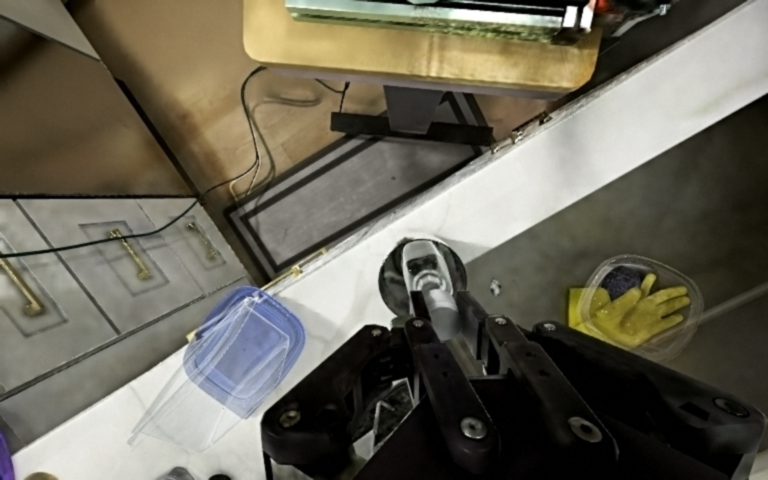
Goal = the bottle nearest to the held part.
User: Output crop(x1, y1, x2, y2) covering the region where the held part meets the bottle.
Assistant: crop(390, 230, 490, 330)
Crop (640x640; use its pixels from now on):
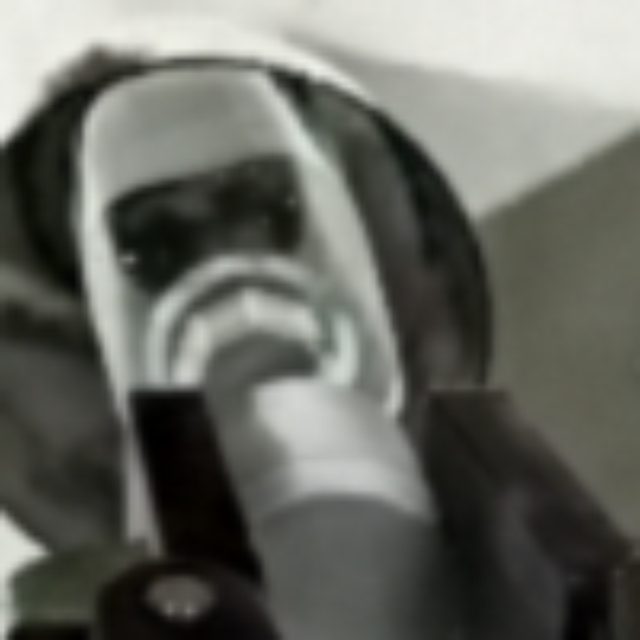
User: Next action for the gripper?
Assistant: Tilt the held part's back end 13° closer to the camera, pivoting on its leading end. Then guide it straight on.
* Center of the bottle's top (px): [263, 395]
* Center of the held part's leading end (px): [293, 481]
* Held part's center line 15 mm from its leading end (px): [326, 578]
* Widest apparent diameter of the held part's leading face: 242 px
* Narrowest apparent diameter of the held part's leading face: 202 px
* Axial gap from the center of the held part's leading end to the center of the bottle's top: 2.28 cm
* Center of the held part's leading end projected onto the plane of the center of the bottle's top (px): [268, 400]
